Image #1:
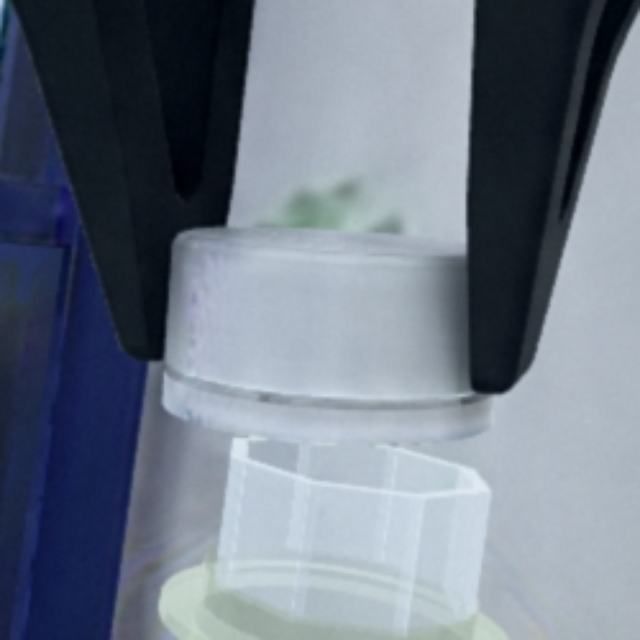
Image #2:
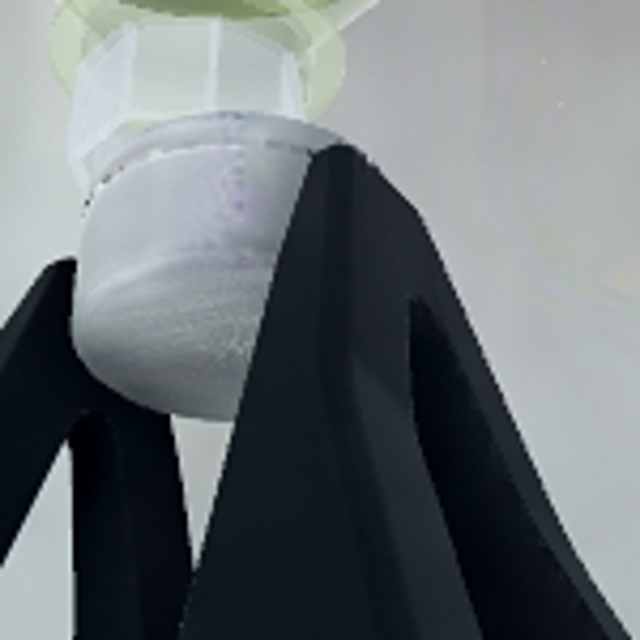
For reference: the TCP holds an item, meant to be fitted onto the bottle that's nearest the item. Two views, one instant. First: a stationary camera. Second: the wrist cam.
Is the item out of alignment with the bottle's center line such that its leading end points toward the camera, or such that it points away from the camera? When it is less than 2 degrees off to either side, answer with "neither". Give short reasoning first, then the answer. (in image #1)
If it were straight, the item would be seen about 82° from end-on
It's seen about 79° from end-on
Its back end leans 82 - 79 = 3° toward the camera, so its leading end points away from the camera
So: away

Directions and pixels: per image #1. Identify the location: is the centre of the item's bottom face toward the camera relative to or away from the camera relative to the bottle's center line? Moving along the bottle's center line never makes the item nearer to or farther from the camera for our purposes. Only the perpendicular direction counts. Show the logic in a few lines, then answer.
Image #1: leading end at (327, 408), bottle at (356, 463)
Image #2: leading end at (238, 211), bottle at (188, 174)
Let g be the gap along the axis, d the offset away from image #1's camera, and s the offset to the right in image #1
s ≈ -3.3 mm
In image #1 it looks 4.7 mm out along the axis: 0.98 g + 0.18 d = 4.7
In image #2 it looks 5.3 mm across the axis (right is positive): 0.8 d - 0.6 s = 5.3
Solving: g = 4.0 mm, d = 4.2 mm
So: away

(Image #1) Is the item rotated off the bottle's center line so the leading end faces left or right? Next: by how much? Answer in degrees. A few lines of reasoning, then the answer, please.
Leading end at (327, 408)
10 mm back along its center line: (333, 302)
If it were straight, that would be at (341, 302)
The difference has a component of 7.9 px left
At about 10.69 px/mm, that's 7.9 / 10.69 = 0.7 mm
Its back end leans asin(0.7 / 10) = 4° that way, so its leading end points right
So: right, 4 degrees
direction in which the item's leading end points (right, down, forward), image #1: [-0.06, 1.00, 0.07]
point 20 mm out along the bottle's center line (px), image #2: (176, 355)
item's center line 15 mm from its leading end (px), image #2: (234, 341)
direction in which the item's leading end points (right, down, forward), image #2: [0.04, -0.75, 0.66]
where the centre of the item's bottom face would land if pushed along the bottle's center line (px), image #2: (240, 177)
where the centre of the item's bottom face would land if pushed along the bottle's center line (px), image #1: (321, 450)

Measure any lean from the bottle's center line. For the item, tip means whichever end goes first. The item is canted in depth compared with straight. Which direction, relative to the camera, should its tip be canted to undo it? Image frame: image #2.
Toward the camera

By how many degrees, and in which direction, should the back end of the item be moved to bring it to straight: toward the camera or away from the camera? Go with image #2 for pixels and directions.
5°, away from the camera
